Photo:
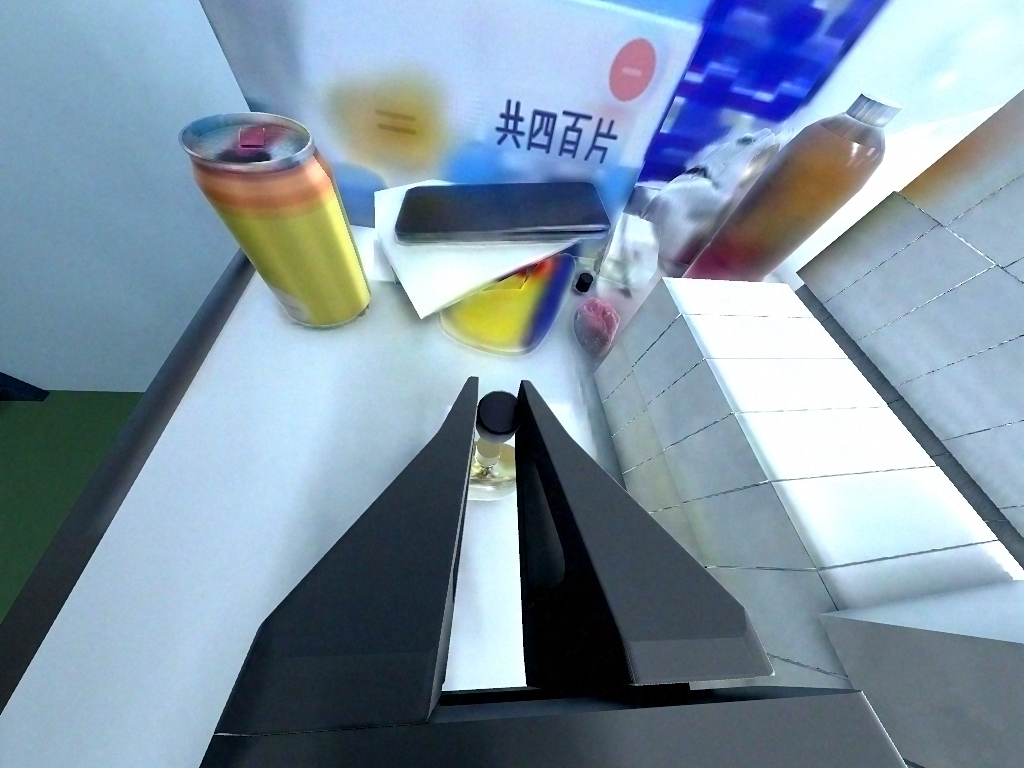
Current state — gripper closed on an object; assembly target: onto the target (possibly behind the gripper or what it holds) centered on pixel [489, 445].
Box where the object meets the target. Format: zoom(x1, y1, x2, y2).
zoom(430, 350, 550, 470)
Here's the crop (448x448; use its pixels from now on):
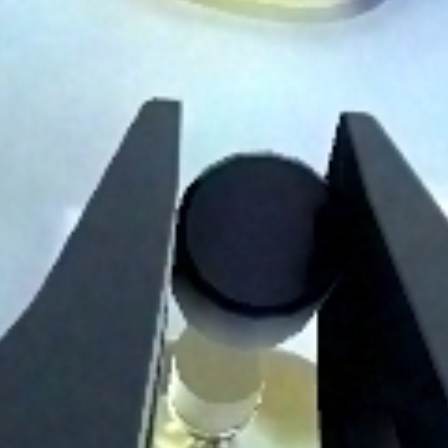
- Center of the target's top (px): x=223, y=356
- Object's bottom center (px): x=248, y=272
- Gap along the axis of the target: 29.3 mm
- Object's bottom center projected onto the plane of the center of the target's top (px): x=222, y=371
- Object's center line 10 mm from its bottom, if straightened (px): x=259, y=226

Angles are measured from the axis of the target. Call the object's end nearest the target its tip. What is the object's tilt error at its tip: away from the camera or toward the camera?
The tip is off by 8° away from the camera.

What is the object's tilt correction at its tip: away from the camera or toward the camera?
The tip needs 8° toward the camera.

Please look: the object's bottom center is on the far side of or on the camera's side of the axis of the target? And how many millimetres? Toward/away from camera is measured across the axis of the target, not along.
1.8 mm to the camera's side

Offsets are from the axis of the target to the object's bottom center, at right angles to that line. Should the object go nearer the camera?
No
